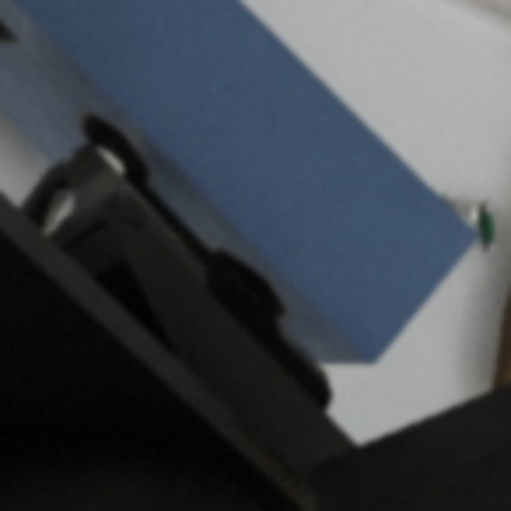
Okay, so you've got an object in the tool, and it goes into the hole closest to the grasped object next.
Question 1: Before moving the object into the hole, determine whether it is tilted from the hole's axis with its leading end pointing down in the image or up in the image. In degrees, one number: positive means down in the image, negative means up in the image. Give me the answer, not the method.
-11.9
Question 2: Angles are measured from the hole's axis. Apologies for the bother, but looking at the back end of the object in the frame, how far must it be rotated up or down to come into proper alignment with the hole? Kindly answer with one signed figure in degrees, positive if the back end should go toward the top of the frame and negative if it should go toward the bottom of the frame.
+11.9°
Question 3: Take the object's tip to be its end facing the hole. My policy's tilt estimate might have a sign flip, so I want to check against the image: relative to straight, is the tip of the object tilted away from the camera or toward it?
The tip is tilted away from the camera.
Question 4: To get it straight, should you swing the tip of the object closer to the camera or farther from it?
closer
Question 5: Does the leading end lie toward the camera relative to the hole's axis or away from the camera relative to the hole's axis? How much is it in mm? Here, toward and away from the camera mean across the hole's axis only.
Unclear from this view: probably between 10.0 mm toward and 2.0 mm away. A closer look or another angle would help.
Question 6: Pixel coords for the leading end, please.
(103, 161)
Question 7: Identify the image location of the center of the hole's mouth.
(115, 151)
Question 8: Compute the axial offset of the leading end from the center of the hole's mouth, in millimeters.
5.5
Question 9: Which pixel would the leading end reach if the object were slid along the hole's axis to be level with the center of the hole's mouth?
(118, 147)
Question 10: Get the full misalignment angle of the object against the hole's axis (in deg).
15.6
